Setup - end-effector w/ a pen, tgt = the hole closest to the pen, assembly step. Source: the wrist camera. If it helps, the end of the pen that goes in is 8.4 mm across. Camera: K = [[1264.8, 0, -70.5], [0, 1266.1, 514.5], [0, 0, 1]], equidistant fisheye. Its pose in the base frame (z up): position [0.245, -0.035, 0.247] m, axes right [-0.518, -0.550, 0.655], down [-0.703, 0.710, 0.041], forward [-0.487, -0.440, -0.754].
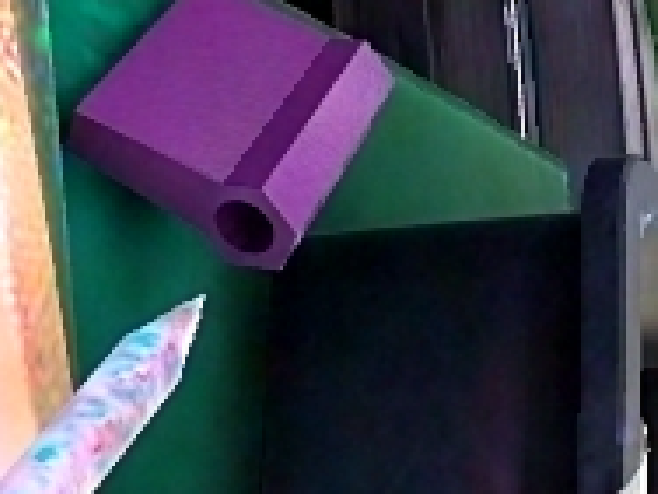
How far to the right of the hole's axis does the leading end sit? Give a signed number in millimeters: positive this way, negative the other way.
0.7
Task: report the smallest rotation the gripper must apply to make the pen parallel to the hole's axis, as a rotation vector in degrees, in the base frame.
[-6, 0, 8]
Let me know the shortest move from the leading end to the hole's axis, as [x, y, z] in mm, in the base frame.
[-3.6, 0.0, -5.9]
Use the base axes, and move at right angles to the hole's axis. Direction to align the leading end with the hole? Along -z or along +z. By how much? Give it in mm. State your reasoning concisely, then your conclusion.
Move right ≈ -0.7 mm, along [-0.79, 0.00, 0.61]
Move to the far side ≈ 6.9 mm, along [-0.61, 0.00, -0.79]
z: -0.7 × 0.61 + 6.9 × -0.79 = -5.9 mm
Answer: 5.9 mm -z
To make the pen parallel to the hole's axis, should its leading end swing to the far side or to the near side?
near side
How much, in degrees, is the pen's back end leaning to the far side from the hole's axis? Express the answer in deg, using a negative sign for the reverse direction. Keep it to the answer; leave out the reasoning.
-10
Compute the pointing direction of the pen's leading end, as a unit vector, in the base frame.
[-0.14, -0.98, -0.11]
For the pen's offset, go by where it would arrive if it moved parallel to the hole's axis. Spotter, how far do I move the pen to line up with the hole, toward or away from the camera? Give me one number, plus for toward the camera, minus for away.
-6.9 mm
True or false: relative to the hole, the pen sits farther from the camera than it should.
False
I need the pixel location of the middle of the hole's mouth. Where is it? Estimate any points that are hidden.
(244, 227)
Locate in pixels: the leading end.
(202, 296)
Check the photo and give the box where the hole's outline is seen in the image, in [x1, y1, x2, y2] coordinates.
[215, 200, 274, 253]
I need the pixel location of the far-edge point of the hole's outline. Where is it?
(231, 246)
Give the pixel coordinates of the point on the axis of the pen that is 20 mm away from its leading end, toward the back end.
(136, 379)
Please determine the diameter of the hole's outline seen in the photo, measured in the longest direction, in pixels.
66
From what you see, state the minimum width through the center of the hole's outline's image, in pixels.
46
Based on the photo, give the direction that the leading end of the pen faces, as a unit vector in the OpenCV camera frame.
[0.54, -0.61, 0.58]
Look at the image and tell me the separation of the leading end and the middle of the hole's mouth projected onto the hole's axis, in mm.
21.8
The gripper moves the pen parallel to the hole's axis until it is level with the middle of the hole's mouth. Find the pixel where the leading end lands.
(268, 202)
